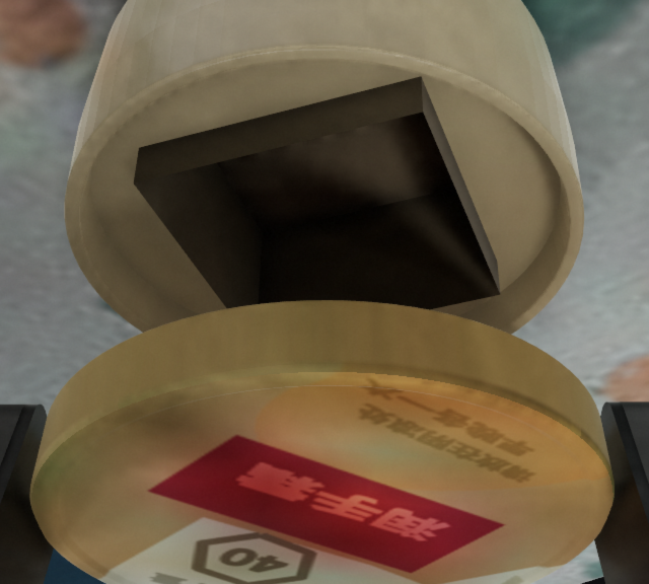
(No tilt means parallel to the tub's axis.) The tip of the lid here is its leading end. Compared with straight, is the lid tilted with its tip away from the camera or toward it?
It's tilted with its tip toward the camera.

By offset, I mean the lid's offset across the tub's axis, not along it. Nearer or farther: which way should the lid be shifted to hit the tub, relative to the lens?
Nearer

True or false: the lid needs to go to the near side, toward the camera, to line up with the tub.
True

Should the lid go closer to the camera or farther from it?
Closer
